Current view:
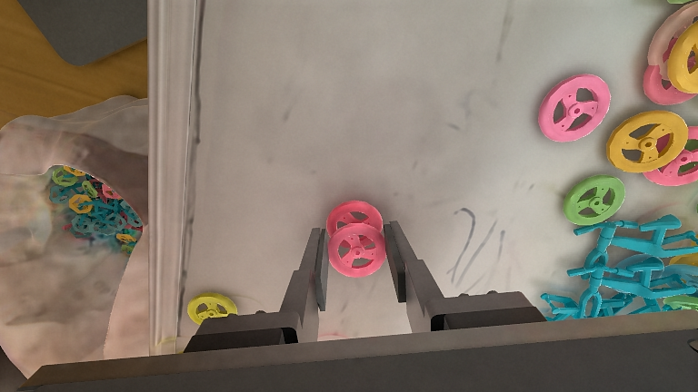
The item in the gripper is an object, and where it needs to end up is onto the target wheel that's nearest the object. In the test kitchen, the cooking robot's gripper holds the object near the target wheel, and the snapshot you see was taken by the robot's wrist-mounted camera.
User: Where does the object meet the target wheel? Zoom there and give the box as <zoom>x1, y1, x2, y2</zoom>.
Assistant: <zoom>290, 180, 400, 290</zoom>
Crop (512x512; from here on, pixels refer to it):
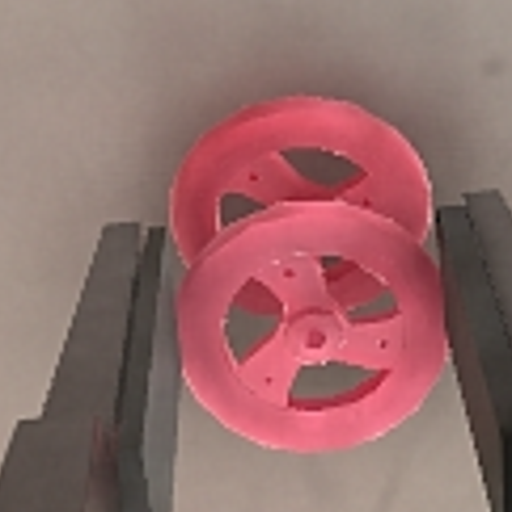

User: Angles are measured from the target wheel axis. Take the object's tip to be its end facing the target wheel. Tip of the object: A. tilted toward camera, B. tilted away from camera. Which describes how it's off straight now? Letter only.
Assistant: B

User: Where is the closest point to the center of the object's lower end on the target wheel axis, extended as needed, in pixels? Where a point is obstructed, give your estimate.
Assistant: (305, 280)

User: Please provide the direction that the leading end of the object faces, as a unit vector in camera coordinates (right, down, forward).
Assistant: [-0.02, -0.34, 0.94]

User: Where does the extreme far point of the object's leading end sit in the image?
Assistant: (320, 432)

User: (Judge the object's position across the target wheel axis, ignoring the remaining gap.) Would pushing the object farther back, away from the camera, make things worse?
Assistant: Yes

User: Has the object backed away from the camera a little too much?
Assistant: Yes

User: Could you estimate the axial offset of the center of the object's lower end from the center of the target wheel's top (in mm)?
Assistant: 10.7 mm

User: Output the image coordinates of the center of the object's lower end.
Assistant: (311, 317)

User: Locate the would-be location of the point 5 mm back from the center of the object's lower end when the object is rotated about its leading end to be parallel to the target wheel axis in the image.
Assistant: (313, 346)

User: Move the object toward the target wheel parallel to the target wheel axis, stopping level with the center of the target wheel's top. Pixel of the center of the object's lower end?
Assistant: (307, 259)

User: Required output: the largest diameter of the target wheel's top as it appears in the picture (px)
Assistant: 258 px

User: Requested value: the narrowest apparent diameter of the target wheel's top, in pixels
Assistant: 209 px

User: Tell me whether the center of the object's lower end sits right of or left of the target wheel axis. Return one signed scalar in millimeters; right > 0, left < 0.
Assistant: 0.4

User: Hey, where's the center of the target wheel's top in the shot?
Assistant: (301, 224)

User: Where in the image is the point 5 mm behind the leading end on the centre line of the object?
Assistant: (313, 339)
